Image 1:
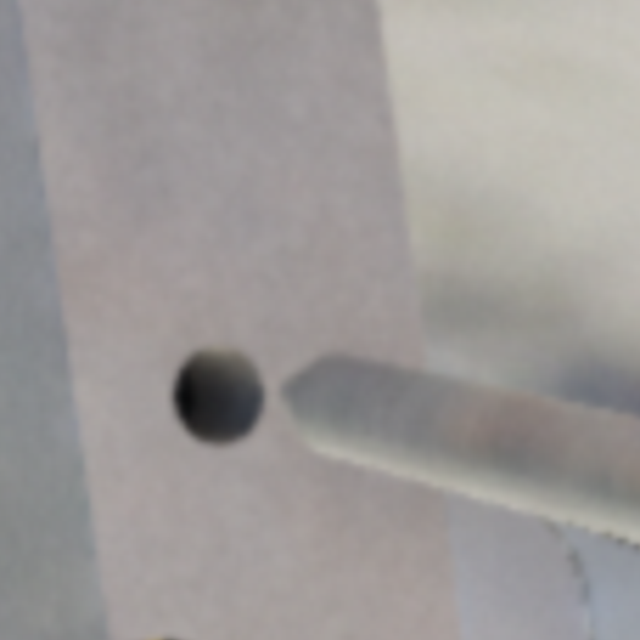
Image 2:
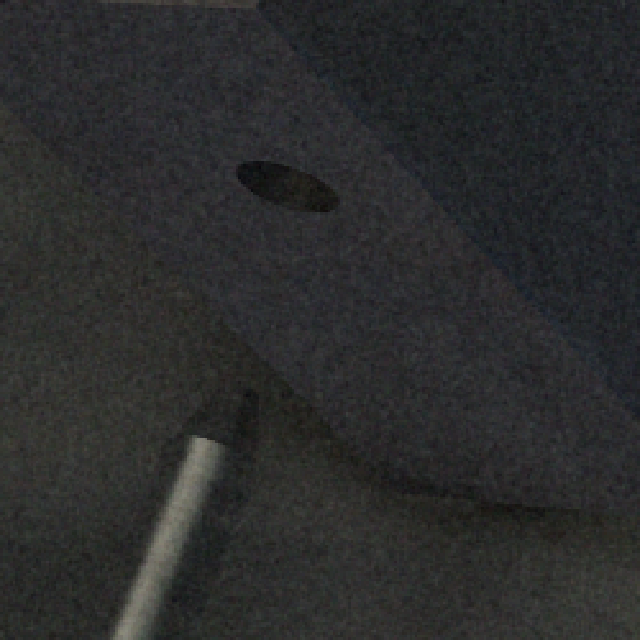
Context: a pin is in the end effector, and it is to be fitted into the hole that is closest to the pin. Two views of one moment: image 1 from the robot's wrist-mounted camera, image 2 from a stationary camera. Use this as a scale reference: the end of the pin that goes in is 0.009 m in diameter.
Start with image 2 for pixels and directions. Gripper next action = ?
Swing the pin's rear end 3° right and 6° to the far side, pivoting on its leading end. Shift the pin 1.9 mm left and 1.0 mm to the far side. Then slide it straight in.
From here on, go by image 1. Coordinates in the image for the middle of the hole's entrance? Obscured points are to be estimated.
[219, 395]
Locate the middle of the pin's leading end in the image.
[296, 393]
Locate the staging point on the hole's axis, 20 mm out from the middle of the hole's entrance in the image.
[315, 393]
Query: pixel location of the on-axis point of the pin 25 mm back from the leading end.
[433, 427]
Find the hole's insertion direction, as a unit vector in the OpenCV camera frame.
[-0.43, -0.09, 0.90]
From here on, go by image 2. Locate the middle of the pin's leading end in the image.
[240, 390]
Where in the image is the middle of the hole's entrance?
[287, 187]
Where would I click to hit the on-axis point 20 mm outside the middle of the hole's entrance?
[219, 384]
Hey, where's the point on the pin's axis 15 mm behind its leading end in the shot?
[182, 531]
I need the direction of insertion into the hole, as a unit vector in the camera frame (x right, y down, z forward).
[0.31, -0.89, 0.34]
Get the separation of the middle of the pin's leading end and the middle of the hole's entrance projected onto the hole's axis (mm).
20.3
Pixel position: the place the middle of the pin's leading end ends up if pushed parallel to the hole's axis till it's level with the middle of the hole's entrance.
[308, 190]
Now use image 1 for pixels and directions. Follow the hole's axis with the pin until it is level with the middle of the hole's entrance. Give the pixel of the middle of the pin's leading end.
[199, 395]
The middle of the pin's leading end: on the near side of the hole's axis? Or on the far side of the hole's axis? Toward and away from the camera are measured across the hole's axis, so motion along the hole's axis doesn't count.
near side
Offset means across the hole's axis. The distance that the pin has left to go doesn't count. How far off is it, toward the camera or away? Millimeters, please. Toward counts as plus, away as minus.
+2.1 mm
